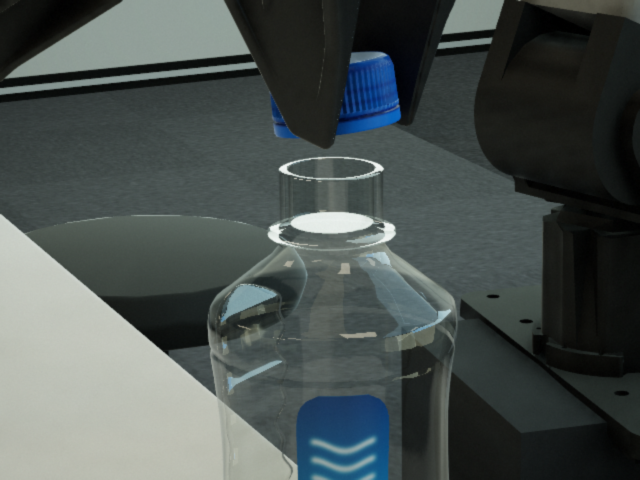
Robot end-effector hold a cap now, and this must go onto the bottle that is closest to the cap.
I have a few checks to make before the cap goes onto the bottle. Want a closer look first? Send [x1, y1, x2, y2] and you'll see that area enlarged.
[250, 70, 440, 260]
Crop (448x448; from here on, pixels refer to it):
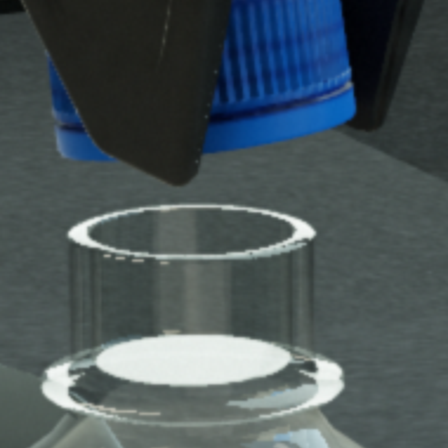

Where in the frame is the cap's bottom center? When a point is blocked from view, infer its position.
(207, 132)

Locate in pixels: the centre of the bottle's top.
(191, 230)

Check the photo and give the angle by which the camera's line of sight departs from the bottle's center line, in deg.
76°

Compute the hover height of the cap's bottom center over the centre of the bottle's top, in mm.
11.1 mm

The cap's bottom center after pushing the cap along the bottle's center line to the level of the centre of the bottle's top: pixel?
(208, 233)

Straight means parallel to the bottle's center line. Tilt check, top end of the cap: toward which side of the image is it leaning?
Left

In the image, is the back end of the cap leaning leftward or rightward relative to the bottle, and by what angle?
Leftward, 7°

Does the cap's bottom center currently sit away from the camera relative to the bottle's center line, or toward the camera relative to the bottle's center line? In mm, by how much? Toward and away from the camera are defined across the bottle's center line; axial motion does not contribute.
Toward, 1.2 mm

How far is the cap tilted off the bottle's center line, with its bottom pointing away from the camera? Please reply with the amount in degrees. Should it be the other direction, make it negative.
-4
